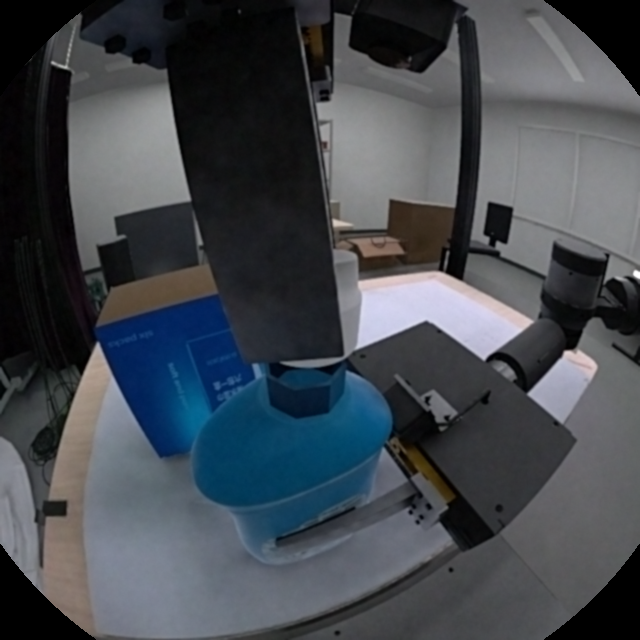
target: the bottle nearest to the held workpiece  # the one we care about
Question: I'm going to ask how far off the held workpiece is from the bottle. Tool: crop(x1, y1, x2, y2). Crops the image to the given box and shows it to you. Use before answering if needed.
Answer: crop(210, 250, 390, 430)
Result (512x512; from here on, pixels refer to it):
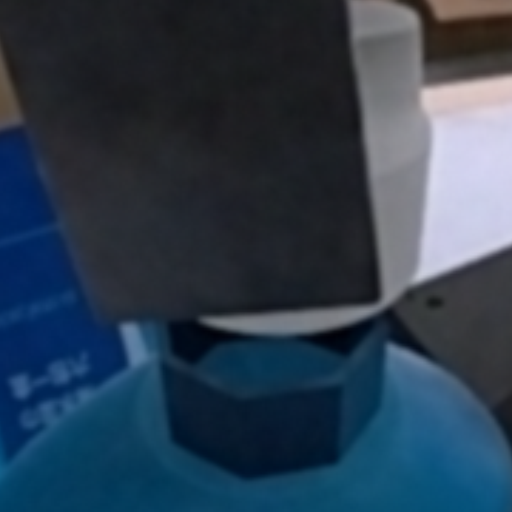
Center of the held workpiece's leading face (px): (282, 246)
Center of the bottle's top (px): (266, 315)
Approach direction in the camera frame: [-0.01, 0.87, 0.49]
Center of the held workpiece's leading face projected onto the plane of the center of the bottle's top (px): (282, 276)
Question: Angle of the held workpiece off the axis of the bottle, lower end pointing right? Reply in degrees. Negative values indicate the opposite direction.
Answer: 1.3
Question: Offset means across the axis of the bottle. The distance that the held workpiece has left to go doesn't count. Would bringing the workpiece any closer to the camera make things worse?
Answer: No
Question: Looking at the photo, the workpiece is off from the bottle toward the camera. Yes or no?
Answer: No
